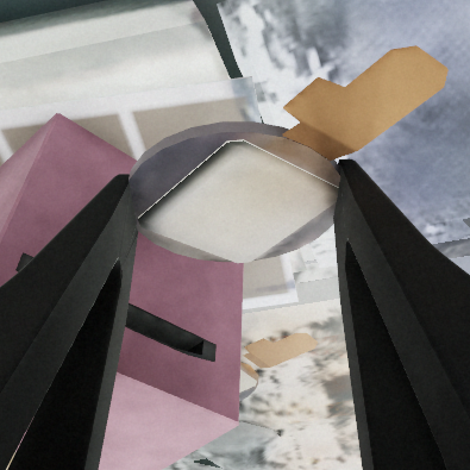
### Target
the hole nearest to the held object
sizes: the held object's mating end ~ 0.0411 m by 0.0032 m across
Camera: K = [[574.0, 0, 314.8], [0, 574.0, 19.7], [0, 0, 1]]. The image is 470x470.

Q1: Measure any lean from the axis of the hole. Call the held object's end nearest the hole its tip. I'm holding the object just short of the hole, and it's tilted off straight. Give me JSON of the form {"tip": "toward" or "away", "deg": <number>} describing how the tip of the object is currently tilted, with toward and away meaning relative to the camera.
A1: {"tip": "away", "deg": 10}

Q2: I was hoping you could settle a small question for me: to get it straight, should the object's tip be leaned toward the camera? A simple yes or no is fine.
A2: Yes

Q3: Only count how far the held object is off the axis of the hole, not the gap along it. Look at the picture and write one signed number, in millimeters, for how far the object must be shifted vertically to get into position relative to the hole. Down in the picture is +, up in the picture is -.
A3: +4 mm

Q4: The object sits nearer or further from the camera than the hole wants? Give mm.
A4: Further, 4 mm.

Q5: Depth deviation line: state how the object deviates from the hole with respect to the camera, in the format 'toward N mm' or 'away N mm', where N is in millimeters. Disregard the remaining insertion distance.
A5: away 4 mm

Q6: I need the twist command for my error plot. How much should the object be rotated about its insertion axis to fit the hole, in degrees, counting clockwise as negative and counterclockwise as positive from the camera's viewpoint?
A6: -5°
